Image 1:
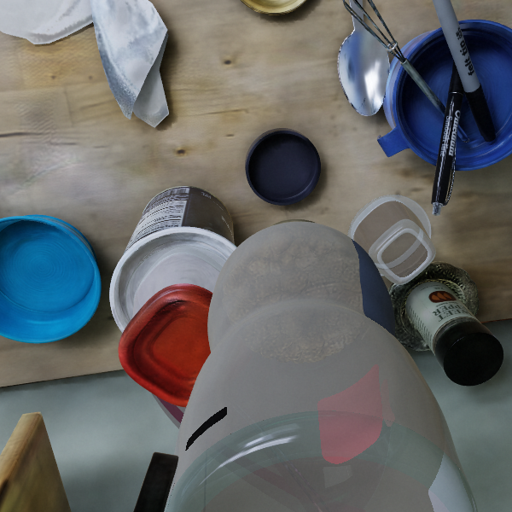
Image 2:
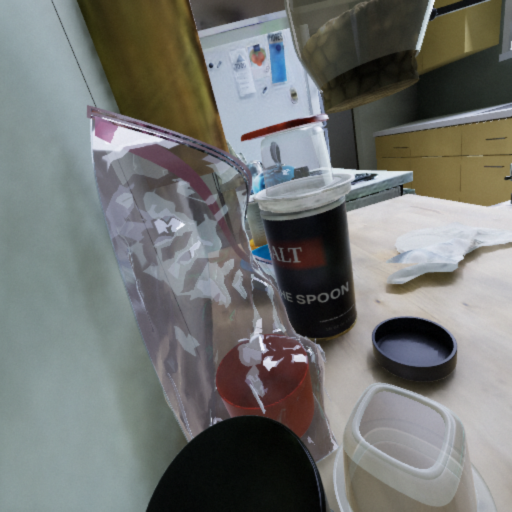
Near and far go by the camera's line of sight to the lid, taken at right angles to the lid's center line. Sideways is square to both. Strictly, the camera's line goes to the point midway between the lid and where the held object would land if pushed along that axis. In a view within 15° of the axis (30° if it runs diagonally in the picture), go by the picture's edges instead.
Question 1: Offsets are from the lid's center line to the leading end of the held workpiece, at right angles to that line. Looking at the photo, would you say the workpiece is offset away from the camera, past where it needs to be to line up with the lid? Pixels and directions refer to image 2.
Yes

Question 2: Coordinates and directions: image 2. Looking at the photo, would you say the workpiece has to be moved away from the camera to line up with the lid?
No

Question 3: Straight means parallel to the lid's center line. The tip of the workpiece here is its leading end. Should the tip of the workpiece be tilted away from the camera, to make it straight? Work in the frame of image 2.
Yes

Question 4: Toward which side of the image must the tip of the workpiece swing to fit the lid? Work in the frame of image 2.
Left

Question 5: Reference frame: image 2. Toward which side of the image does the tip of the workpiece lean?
Right

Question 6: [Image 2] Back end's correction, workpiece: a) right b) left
a

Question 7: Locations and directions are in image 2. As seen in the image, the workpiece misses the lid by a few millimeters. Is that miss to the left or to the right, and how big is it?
To the left, 18.1 mm

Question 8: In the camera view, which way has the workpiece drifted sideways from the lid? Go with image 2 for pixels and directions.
To the left

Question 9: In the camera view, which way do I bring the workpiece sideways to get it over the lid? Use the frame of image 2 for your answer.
To the right
